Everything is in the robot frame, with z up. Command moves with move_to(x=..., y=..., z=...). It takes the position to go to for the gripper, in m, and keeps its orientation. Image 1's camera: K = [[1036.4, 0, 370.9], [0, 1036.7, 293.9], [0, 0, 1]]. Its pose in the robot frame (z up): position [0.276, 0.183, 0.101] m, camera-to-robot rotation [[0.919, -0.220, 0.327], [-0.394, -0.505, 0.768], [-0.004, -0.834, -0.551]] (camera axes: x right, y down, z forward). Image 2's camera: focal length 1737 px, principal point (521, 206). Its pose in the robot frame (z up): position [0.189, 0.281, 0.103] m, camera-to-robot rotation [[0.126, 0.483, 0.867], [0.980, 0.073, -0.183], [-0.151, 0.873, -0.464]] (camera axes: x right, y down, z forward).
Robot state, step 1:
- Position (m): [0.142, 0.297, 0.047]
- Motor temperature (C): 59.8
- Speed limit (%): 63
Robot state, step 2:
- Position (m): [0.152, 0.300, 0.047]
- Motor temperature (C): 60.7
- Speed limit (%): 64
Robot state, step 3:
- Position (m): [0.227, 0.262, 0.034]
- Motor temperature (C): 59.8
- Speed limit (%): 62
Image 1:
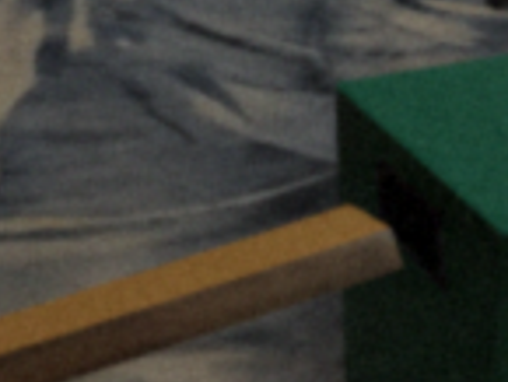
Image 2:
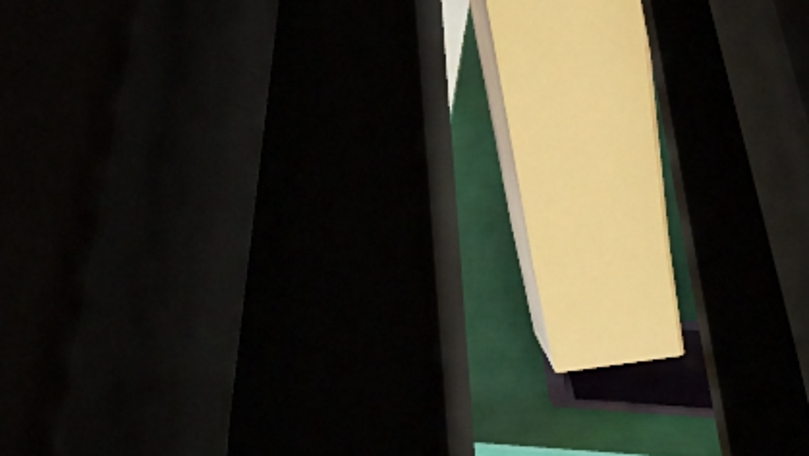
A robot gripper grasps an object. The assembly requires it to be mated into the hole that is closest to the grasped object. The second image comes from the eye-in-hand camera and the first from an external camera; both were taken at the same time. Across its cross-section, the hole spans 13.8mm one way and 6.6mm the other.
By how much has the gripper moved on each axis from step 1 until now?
[0.085, -0.035, -0.013]
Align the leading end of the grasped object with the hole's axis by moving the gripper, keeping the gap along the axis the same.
move_to(x=0.227, y=0.264, z=0.033)
